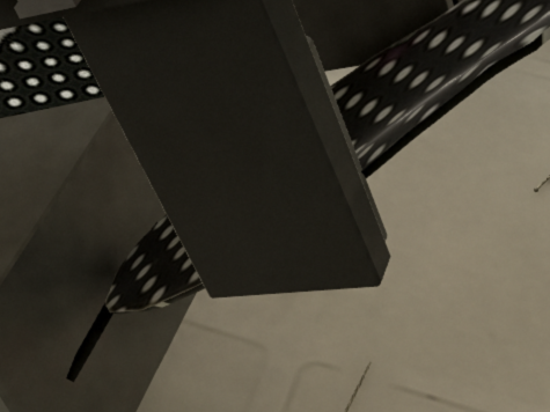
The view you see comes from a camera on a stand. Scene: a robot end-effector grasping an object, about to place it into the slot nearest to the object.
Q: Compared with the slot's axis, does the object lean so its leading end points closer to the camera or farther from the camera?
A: Farther
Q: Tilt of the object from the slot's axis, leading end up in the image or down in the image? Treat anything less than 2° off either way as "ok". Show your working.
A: Leading end at (117, 277)
50 mm back along its center line: (296, 164)
If it were straight, that would be at (354, 249)
The difference has a component of 89.8 px up in the image
At about 5.8 px/mm, that's 89.8 / 5.8 = 15.5 mm
Its rear end leans asin(15.5 / 50) = 18° that way, so its leading end points down in the image
Final answer: Down
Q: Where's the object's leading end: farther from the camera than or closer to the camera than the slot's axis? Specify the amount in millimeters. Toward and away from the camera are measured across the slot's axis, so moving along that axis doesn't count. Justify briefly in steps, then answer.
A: Leading end at (117, 277), slot at (115, 297)
Gap along the axis ≈ 0.7 mm
Pushed straight in, it lands at (114, 277)
Its miss has a component of 1.4 px farther from the camera
Scale that way ≈ 2.83 px/mm
Offset = 1.4 / 2.83 = 0.5 mm
Final answer: 0.5 mm farther
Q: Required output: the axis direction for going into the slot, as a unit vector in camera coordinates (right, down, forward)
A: [-0.82, 0.09, 0.56]
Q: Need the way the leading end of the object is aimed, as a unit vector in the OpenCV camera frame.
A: [-0.60, 0.37, 0.71]
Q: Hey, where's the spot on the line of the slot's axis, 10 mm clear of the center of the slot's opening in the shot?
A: (158, 292)
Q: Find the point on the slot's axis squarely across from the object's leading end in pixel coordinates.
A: (118, 297)
